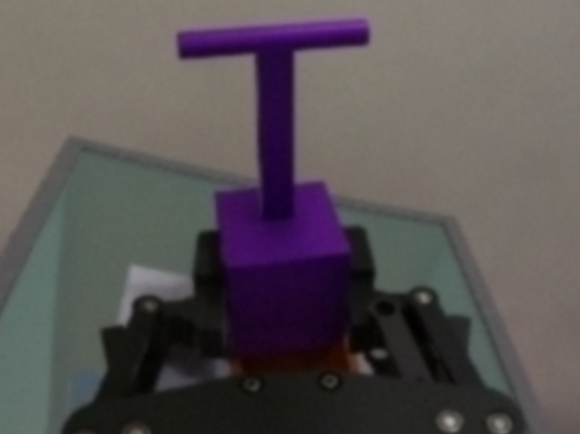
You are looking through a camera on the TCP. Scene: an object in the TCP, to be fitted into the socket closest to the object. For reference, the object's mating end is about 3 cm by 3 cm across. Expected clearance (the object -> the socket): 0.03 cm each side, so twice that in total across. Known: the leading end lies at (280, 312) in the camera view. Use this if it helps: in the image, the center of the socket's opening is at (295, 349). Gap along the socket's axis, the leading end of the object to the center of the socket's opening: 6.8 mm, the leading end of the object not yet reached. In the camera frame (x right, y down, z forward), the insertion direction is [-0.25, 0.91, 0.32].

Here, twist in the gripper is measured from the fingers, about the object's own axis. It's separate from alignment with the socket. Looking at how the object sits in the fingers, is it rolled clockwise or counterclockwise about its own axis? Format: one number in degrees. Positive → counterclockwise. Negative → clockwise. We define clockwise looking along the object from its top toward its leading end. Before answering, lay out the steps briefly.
Across its leading end, its midline runs from (227, 318) to (332, 305)
Square in the fingers, that would run from (226, 313) to (333, 309)
So it's rolled about 7° counterclockwise
Final answer: 7
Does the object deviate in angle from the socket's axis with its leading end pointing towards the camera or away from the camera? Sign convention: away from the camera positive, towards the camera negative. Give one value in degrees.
9
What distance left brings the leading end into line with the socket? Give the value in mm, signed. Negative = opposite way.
-7.6
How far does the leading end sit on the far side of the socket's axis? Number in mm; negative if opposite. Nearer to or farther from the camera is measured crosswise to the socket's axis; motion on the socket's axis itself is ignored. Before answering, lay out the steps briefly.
Leading end at (280, 312), socket at (295, 349)
Gap along the axis ≈ 6.8 mm
Pushed straight in, it lands at (274, 328)
Its miss has a component of 12.6 px away from the camera
Scale that way ≈ 2.29 px/mm
Offset = 12.6 / 2.29 = 5.5 mm
Final answer: 5.5
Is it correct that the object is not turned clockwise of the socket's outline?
Yes
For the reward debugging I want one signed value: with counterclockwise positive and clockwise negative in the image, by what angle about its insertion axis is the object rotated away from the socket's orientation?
8°
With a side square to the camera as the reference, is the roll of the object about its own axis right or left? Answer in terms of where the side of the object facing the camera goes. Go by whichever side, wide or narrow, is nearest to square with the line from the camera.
Right
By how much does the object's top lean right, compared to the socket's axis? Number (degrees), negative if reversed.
-13
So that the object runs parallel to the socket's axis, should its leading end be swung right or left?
Left
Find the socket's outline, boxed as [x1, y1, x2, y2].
[241, 305, 354, 395]
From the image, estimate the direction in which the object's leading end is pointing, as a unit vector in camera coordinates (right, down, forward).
[0.00, 0.90, 0.43]
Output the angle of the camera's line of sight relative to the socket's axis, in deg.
48
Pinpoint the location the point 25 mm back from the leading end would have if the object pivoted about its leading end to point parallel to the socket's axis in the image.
(303, 243)
